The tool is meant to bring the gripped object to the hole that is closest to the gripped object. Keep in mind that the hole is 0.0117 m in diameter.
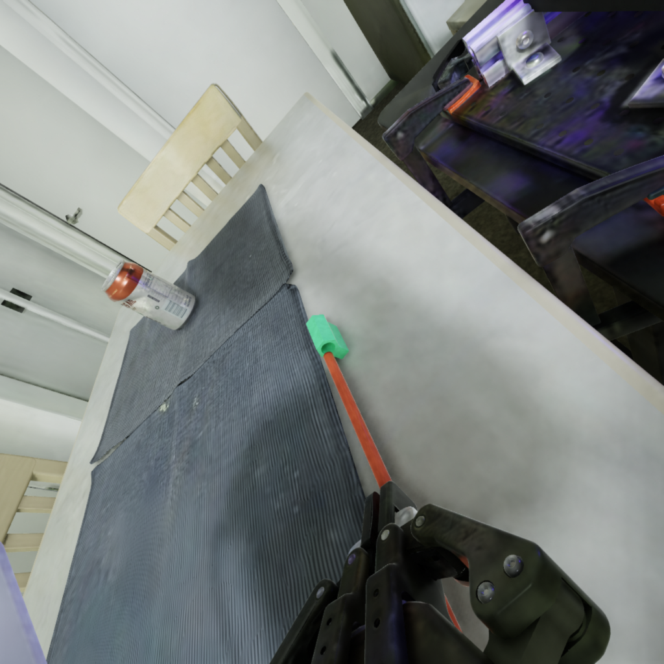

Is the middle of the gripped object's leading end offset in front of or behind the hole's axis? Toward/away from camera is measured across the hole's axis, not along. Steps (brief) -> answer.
Leading end at (327, 355), hole at (328, 348)
Gap along the axis ≈ 1.5 mm
Pushed straight in, it lands at (327, 353)
Its miss has a component of 4.9 px away from the viewer
Scale that way ≈ 0.9 px/mm
Offset = 4.9 / 0.9 = 5.4 mm
=> behind

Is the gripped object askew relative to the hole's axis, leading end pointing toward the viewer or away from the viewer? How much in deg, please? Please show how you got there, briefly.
If it were straight, the gripped object would be seen about 45° from end-on
It's seen about 45° from end-on
Its back end leans 45 - 45 = 0°
=> 0 degrees

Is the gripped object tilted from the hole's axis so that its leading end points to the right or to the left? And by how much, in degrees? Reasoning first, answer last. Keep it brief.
Leading end at (327, 355)
50 mm back along its center line: (348, 401)
If it were straight, that would be at (348, 401)
The difference has a component of 0.6 px to the right
At about 1.44 px/mm, that's 0.6 / 1.44 = 0.4 mm
Its back end leans asin(0.4 / 50) = 0° that way
=> 0 degrees

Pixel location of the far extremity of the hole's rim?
(330, 353)

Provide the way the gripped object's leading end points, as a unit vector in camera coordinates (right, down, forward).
[-0.30, -0.60, 0.74]

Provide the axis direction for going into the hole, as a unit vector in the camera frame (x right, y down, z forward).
[-0.29, -0.60, 0.75]

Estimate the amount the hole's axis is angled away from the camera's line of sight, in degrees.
44 degrees

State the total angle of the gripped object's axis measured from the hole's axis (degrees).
1 degree
